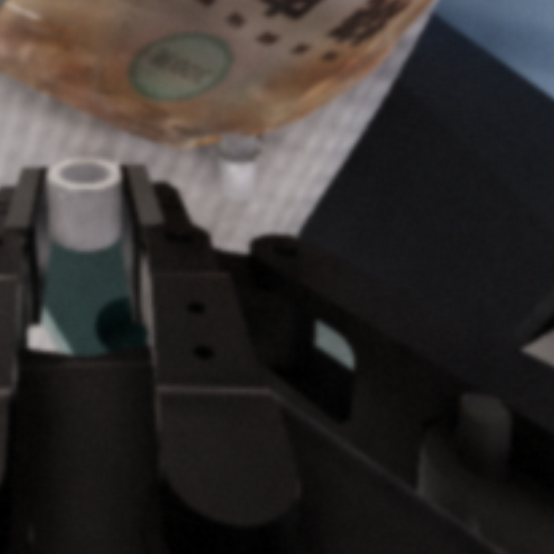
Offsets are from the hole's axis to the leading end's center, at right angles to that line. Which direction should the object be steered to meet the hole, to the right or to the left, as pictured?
It should be steered to the right.
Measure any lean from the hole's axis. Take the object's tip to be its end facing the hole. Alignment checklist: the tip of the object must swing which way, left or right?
right
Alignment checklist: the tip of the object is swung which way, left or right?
left
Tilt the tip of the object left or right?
Right
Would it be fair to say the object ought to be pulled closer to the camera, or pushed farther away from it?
pushed
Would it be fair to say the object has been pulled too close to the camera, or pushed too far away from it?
pulled
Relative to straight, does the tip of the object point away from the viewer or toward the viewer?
toward
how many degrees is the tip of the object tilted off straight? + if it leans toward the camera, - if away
+14°
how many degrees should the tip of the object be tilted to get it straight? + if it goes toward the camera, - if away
-14°
